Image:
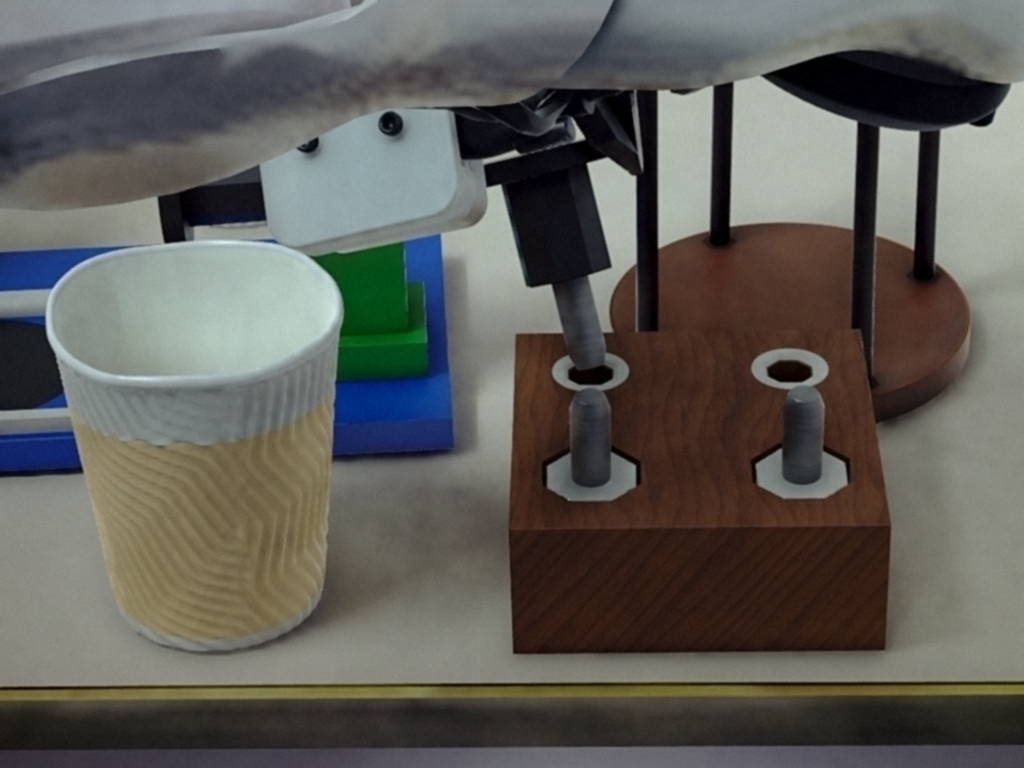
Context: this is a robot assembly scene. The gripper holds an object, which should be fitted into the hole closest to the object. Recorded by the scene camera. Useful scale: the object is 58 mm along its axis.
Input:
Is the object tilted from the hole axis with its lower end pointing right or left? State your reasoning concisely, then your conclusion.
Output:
Lower end at (591, 367)
50 mm back along its center line: (545, 180)
If it were straight, that would be at (588, 197)
The difference has a component of 43.8 px left
At about 3.92 px/mm, that's 43.8 / 3.92 = 11.2 mm
Its tail end leans asin(11.2 / 50) = 13° that way, so its lower end points right
Answer: right
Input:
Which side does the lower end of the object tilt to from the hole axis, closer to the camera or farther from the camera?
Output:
closer
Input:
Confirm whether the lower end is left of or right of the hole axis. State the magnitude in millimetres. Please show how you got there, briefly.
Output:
Lower end at (591, 367), hole at (590, 371)
Gap along the axis ≈ 2.4 mm
Pushed straight in, it lands at (591, 374)
Its miss has a component of 0.6 px right
Scale that way ≈ 3.83 px/mm
Offset = 0.6 / 3.83 = 0.2 mm
Answer: right, 0.2 mm
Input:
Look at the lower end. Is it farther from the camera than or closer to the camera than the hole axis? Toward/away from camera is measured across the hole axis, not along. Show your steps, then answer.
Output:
Lower end at (591, 367), hole at (590, 371)
Gap along the axis ≈ 2.4 mm
Pushed straight in, it lands at (591, 374)
Its miss has a component of 3.8 px closer to the camera
Scale that way ≈ 2.01 px/mm
Offset = 3.8 / 2.01 = 1.9 mm
Answer: closer
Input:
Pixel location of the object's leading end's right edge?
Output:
(606, 363)
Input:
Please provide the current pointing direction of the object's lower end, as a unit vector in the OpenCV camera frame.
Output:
[0.24, 0.97, 0.09]
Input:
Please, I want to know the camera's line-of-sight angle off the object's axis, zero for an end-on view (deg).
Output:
85°
